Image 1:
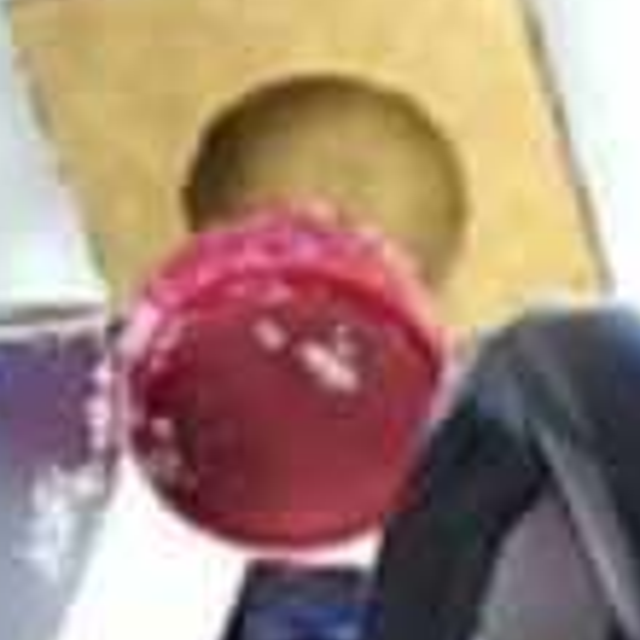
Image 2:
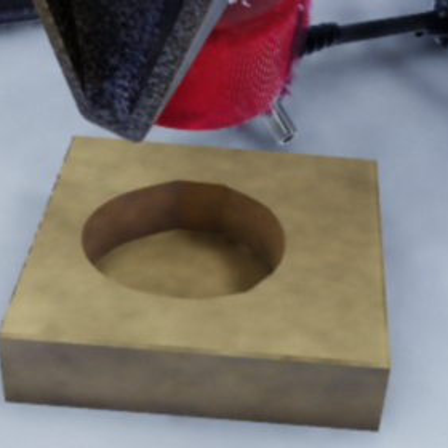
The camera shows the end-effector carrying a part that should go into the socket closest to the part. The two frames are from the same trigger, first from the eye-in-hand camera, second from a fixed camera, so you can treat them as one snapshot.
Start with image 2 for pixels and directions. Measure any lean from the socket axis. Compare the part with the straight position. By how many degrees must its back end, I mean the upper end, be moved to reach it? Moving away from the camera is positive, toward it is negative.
+11.7°
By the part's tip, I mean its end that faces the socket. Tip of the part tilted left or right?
Left
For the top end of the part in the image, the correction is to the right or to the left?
left
